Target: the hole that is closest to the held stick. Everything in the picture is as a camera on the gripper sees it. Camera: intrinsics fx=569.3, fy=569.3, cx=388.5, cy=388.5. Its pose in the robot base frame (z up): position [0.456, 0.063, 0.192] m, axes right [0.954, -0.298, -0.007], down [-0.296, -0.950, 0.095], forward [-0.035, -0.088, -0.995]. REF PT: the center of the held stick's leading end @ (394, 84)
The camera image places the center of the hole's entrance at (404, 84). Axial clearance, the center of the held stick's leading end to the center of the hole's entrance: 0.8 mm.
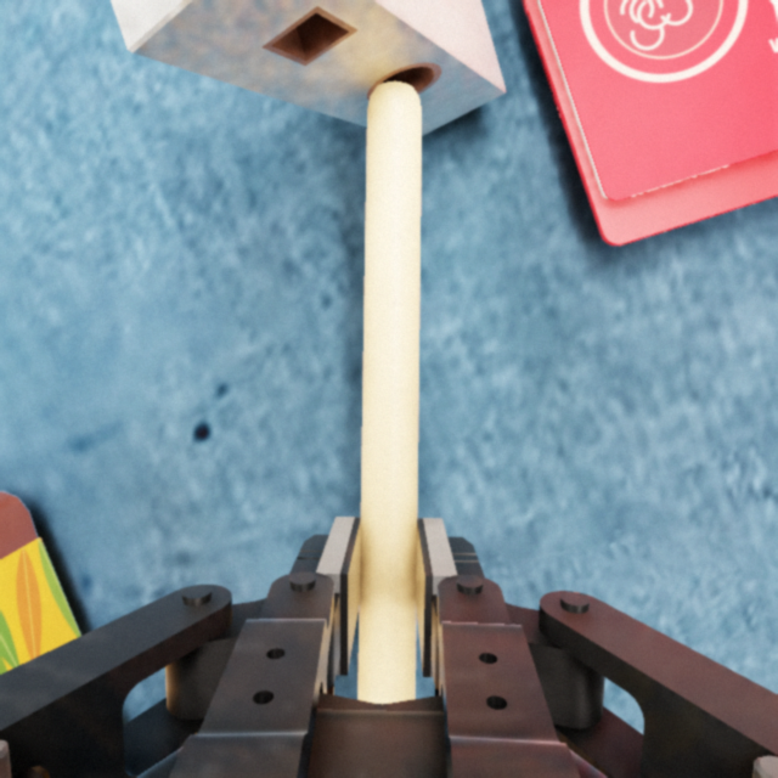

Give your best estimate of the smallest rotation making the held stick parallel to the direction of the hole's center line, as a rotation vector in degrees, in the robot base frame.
[-1, 0, 18]

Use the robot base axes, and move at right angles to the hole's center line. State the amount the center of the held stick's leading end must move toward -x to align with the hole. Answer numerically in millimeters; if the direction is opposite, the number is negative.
-3

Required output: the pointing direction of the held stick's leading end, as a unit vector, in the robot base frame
[0.31, 0.95, 0.02]

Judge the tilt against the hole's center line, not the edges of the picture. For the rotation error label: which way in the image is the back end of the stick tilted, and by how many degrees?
Left, 18°

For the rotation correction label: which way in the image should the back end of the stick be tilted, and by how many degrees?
Right, 18°

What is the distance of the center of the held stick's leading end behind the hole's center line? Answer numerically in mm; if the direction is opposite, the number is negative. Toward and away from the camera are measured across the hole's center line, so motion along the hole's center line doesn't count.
-4
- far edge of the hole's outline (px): (407, 96)
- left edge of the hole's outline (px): (374, 96)
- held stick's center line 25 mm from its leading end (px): (393, 192)
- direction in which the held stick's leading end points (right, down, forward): [0.01, -0.99, -0.11]
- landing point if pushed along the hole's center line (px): (393, 81)
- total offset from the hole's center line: 5 mm
